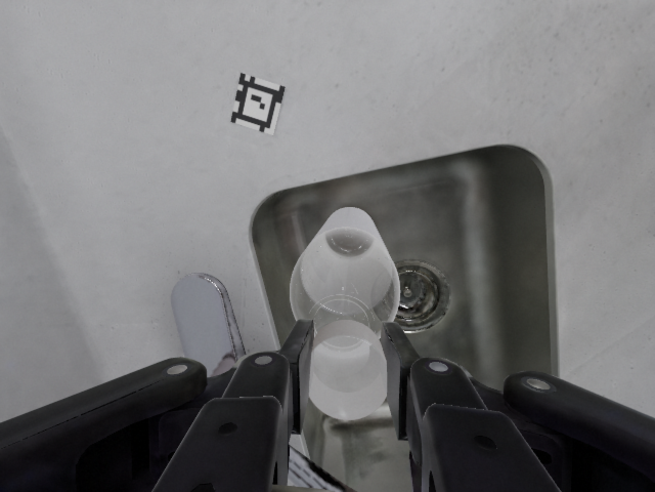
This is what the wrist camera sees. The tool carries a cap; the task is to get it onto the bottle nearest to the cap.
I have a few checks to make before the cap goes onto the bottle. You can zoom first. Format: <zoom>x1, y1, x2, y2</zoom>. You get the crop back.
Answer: <zoom>280, 280, 470, 470</zoom>
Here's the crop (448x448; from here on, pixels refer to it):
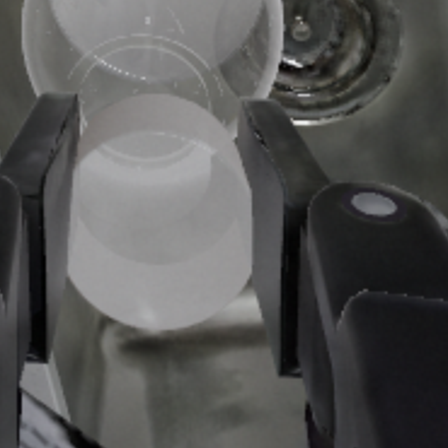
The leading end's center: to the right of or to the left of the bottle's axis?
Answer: right
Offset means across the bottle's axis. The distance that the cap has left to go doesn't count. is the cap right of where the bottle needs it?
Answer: yes
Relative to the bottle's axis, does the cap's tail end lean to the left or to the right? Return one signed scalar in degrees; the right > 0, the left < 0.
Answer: 0.8
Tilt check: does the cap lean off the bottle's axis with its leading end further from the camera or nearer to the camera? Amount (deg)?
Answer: further, 11.7°
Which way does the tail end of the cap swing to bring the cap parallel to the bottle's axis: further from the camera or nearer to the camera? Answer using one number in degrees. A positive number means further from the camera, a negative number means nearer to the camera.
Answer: 11.7
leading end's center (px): [155, 179]
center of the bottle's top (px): [142, 114]
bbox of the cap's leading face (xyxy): [69, 93, 243, 264]
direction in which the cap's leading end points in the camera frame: [0.07, -0.03, 1.00]
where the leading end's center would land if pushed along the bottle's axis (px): [158, 115]
